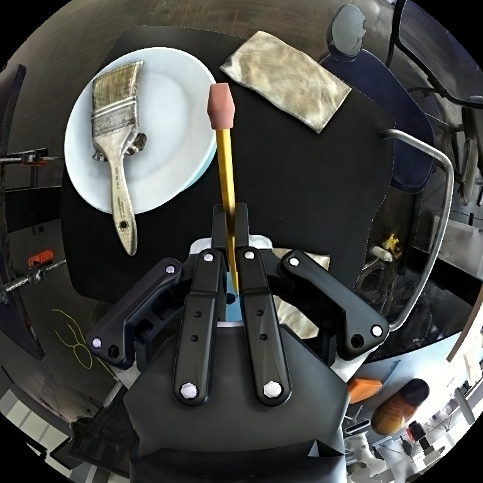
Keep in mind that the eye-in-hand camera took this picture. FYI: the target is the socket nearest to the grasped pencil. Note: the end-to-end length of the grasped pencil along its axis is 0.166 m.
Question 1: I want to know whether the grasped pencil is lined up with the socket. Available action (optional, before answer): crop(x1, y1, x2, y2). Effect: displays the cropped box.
crop(180, 250, 280, 350)
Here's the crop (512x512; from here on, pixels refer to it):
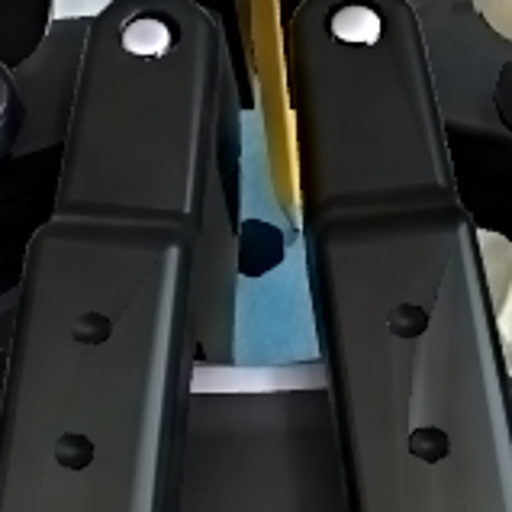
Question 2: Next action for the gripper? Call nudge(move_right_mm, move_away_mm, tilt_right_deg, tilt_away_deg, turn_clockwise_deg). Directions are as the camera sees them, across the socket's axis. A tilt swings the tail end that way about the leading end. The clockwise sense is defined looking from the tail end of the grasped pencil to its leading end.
nudge(-8.5, -1.2, -2, -7, 0)
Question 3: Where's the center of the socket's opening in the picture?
(253,247)
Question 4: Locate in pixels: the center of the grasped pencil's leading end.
(297,232)
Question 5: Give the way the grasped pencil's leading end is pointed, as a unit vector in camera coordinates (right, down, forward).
[0.04, 0.75, 0.66]
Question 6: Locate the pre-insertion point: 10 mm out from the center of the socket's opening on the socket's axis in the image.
(246,223)
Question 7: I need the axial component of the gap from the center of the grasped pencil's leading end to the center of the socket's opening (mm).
0.4 mm
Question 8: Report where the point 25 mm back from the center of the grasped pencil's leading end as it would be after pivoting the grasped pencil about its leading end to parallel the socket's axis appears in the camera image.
(287,164)
